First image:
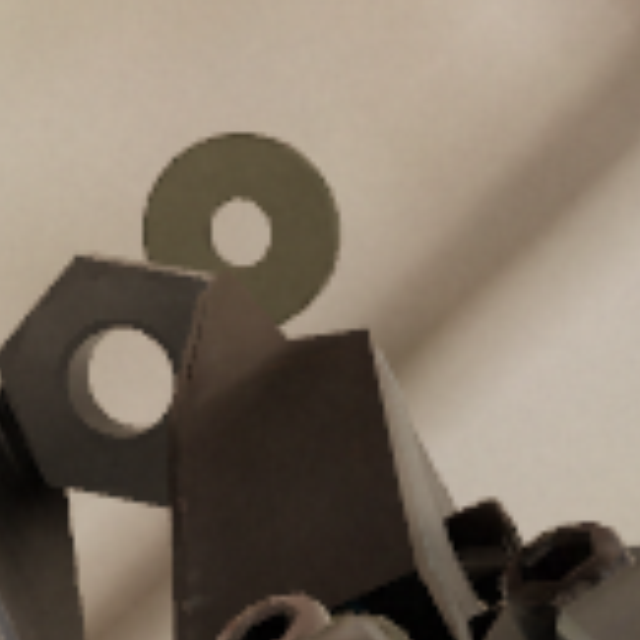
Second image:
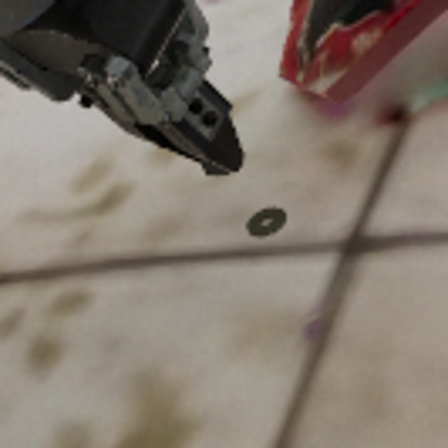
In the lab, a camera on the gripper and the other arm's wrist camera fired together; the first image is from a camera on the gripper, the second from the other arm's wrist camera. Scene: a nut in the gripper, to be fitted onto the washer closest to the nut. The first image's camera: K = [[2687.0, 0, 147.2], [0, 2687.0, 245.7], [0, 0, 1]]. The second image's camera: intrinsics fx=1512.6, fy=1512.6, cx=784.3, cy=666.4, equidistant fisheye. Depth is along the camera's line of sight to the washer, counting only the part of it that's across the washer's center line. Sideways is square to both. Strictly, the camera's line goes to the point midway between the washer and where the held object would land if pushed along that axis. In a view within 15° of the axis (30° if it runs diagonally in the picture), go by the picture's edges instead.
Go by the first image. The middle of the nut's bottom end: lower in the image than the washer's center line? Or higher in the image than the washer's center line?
Lower

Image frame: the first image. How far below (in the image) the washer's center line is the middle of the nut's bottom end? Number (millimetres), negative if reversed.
7.4

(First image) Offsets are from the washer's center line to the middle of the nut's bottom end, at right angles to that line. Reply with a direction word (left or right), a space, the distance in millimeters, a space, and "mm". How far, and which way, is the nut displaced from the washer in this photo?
right 2.2 mm

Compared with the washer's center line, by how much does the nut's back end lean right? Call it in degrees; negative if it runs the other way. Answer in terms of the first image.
6

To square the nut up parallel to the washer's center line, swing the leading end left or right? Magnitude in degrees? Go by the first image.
6° right

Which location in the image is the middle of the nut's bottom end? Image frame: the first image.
(140, 373)

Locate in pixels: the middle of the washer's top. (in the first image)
(237, 233)

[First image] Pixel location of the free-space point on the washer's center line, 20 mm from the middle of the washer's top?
(167, 250)

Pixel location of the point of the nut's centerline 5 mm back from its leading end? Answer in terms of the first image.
(127, 379)

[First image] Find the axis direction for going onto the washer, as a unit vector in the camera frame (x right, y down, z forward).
[0.28, -0.06, 0.96]

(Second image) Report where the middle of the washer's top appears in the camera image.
(265, 219)

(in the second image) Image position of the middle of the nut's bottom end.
(222, 163)

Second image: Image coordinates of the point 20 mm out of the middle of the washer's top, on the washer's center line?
(249, 180)

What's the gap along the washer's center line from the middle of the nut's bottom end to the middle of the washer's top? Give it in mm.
34.0 mm

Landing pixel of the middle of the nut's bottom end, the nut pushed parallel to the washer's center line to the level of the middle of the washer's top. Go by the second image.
(251, 232)

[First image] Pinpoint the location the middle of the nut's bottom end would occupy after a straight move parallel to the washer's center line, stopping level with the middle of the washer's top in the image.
(263, 327)
